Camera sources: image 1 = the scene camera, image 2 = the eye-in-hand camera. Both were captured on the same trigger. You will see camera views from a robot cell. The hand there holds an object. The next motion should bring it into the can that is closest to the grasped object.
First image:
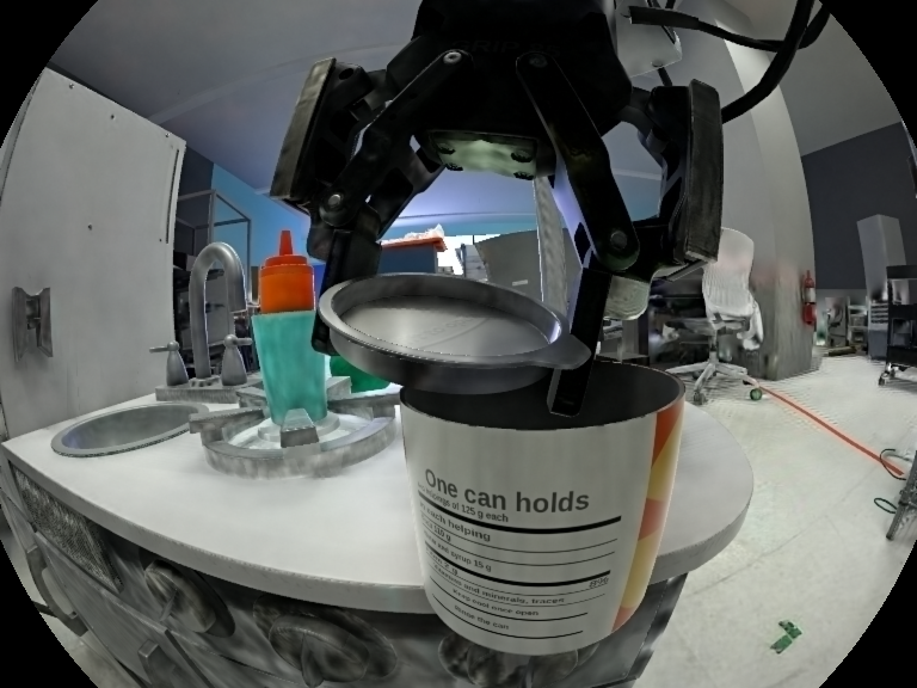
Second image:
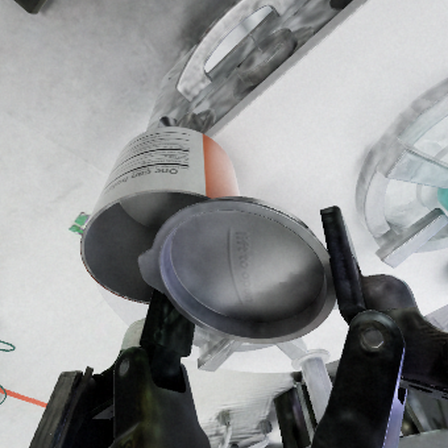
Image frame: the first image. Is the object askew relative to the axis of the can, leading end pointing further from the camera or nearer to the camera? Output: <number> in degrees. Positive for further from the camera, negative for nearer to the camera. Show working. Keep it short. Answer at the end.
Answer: If it were straight, the object would be seen about 87° from end-on
It's seen about 68° from end-on
Its tail end leans 87 - 68 = 19° nearer to the camera, so its leading end points further from the camera
So: 19

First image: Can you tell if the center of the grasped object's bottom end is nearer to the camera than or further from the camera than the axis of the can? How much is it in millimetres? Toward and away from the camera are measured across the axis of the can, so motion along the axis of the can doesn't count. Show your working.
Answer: The first image: leading end at (444, 331), can at (542, 382)
The second image: leading end at (244, 267), can at (170, 255)
Let g be the gap along the axis, d the offset away from the first image's camera, and s the offset to the right in the first image
s ≈ -23.3 mm
In the first image it looks 13.9 mm out along the axis: 0.98 g + 0.21 d + 0.03 s = 13.9
In the second image it looks 26.7 mm across the axis (right is positive): 0.74 d - 0.67 s = 26.7
Solving: g = 11.7 mm, d = 15.0 mm
So: further, 15.0 mm

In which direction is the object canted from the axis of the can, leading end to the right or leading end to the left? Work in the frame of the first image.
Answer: left
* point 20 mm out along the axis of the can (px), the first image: (538, 293)
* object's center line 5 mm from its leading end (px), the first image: (446, 314)
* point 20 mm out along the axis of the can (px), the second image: (167, 299)
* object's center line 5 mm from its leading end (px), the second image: (241, 276)
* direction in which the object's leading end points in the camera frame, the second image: [0.19, -0.48, 0.86]
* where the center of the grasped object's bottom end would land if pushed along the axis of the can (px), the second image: (240, 244)
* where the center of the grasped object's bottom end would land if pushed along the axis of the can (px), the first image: (447, 375)

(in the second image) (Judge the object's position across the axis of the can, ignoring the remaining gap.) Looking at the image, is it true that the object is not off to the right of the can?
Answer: No

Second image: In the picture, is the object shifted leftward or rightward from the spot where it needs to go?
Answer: It's shifted rightward.
